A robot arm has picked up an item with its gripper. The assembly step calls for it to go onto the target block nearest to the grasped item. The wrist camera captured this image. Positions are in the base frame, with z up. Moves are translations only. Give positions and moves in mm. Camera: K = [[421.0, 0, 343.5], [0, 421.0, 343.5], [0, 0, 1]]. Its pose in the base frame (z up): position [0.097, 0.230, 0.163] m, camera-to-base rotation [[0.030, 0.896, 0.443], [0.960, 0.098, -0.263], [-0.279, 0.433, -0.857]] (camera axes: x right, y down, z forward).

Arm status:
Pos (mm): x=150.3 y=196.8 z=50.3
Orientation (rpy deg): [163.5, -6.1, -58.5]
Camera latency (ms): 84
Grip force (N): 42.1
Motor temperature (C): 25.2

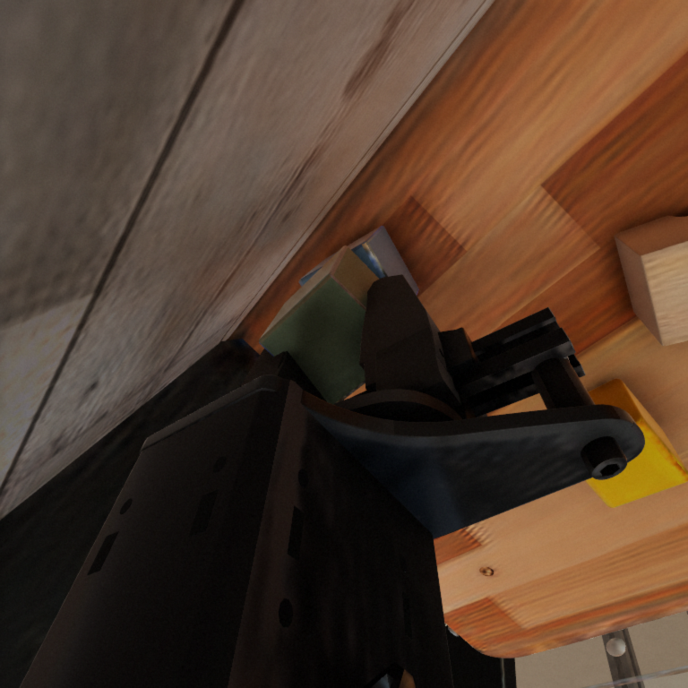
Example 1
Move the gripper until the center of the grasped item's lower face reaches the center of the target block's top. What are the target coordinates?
x=150.5 y=196.8 z=42.7
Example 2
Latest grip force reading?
42.1 N
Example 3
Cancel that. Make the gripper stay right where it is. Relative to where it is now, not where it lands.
x=0.0 y=0.0 z=0.0
